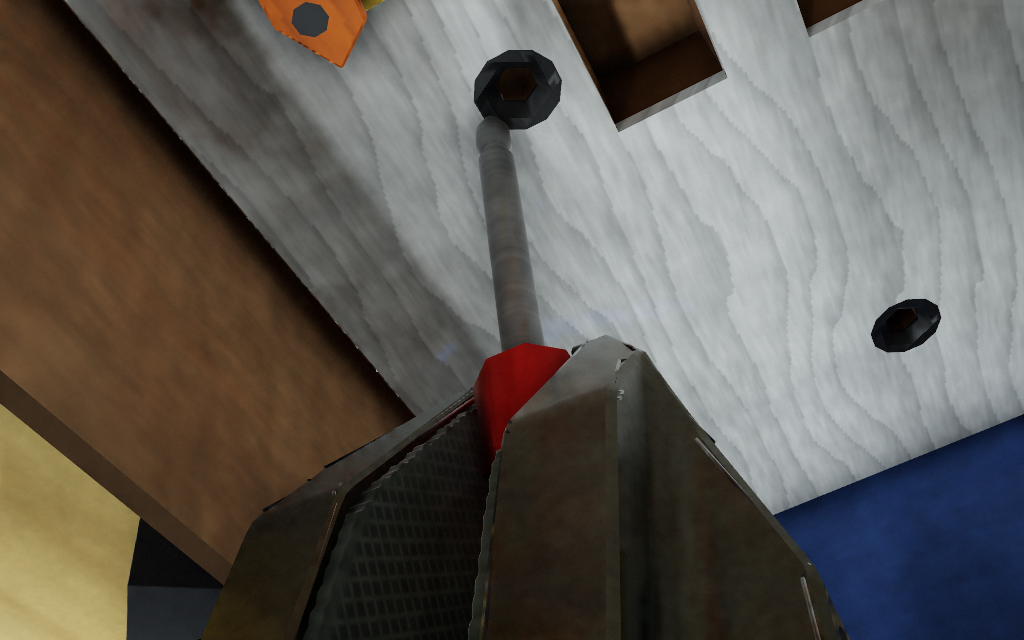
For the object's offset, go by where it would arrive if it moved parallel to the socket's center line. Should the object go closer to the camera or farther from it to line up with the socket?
Closer
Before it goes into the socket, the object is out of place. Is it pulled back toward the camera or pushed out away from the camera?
Pushed out
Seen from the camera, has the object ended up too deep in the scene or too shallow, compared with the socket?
Too deep
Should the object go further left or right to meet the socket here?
right
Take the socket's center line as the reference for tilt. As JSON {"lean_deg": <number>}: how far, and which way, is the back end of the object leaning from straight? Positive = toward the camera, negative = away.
{"lean_deg": -4}
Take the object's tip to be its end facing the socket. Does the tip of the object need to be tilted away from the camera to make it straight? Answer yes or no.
yes
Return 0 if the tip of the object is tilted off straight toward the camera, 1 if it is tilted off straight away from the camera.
0
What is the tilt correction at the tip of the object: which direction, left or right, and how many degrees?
Left, 2°
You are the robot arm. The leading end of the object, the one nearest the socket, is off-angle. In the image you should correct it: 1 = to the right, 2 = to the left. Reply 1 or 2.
2
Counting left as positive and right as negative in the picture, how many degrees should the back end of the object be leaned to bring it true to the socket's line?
-2°
